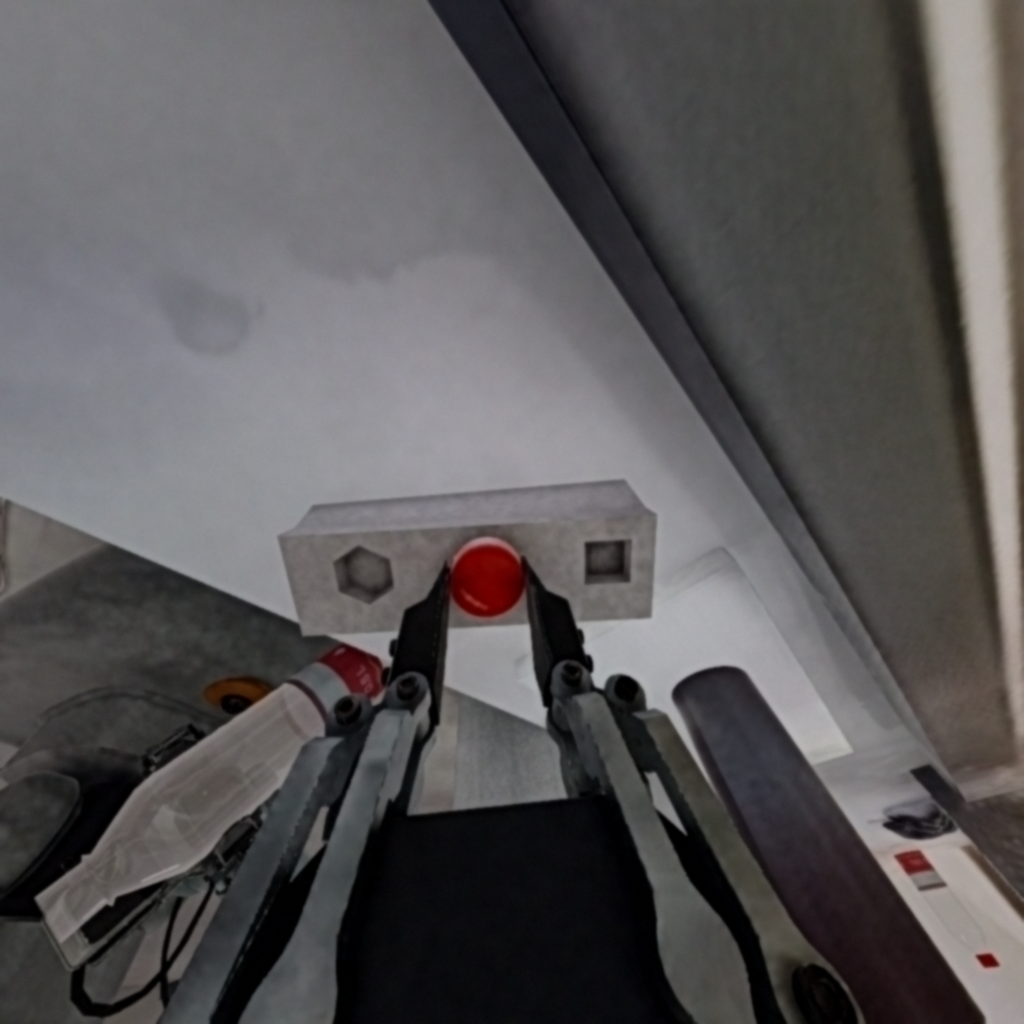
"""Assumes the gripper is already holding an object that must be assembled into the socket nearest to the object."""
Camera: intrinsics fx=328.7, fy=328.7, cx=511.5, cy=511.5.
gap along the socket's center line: 13.4 mm
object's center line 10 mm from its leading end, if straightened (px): (485, 578)
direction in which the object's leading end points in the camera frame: [-0.10, -0.24, 0.97]
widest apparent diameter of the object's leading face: 68 px
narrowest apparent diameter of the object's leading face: 62 px
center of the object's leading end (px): (486, 569)
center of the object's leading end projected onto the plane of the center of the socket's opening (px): (488, 557)
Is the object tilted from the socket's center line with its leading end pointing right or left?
left
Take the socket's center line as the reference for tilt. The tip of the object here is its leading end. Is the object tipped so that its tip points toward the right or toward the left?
Its tip points toward the left.
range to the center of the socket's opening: 16.9 cm
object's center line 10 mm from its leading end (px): (487, 578)
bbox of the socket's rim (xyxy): [452, 537, 518, 598]
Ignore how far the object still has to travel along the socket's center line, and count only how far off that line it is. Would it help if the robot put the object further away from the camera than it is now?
Yes
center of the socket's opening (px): (485, 569)
